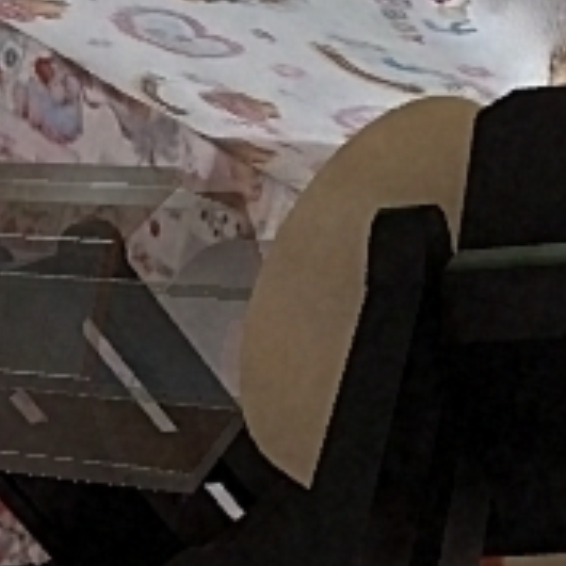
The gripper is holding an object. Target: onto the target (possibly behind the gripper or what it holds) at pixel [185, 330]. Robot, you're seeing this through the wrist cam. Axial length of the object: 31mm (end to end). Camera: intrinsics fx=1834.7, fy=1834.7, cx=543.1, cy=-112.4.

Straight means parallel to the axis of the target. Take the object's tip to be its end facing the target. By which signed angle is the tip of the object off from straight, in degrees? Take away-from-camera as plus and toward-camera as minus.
+9°

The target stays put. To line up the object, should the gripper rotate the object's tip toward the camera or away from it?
Rotate the tip 9° toward the camera.

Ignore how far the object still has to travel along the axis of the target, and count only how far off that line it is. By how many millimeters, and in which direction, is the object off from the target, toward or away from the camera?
3.6 mm away from the camera

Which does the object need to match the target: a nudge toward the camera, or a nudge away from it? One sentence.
It needs a nudge toward the camera.

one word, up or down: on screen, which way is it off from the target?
up

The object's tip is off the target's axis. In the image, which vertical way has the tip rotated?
Up

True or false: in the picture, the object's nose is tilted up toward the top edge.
True

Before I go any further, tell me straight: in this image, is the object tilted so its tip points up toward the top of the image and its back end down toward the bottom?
Yes
